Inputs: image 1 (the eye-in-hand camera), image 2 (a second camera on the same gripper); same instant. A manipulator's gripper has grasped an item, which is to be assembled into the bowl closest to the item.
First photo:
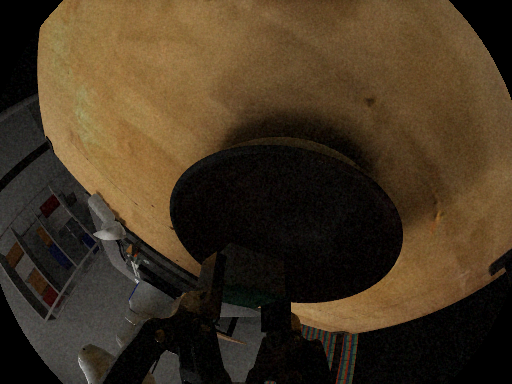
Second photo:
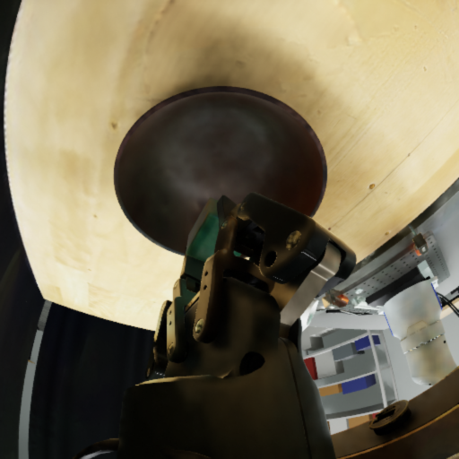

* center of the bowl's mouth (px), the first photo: (276, 261)
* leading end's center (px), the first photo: (244, 262)
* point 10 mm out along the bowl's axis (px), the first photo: (273, 273)
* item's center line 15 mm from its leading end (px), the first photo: (242, 283)
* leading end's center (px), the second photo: (219, 225)
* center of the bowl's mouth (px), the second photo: (221, 198)
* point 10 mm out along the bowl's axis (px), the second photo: (221, 207)
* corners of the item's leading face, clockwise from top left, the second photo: (209, 195), (251, 215), (227, 250), (188, 234)
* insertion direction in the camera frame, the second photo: [-0.05, -0.74, 0.67]
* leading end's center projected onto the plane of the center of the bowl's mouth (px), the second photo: (219, 217)
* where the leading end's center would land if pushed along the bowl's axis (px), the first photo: (248, 252)
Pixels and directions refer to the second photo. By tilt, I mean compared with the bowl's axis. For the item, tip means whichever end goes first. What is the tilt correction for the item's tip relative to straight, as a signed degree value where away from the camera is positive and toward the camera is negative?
-14°
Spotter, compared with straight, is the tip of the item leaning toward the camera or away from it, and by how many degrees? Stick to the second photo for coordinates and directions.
Away from the camera, 14°
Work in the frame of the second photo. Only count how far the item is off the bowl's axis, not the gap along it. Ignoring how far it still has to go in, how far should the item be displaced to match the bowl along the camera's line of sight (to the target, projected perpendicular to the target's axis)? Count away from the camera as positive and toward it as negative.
-21 mm
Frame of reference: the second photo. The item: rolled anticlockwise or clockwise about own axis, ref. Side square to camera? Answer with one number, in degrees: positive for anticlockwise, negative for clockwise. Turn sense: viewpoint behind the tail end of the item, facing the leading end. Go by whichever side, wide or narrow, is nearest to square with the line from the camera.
-31
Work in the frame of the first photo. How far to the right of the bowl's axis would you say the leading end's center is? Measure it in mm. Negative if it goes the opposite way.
-21
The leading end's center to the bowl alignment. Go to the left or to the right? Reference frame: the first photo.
right
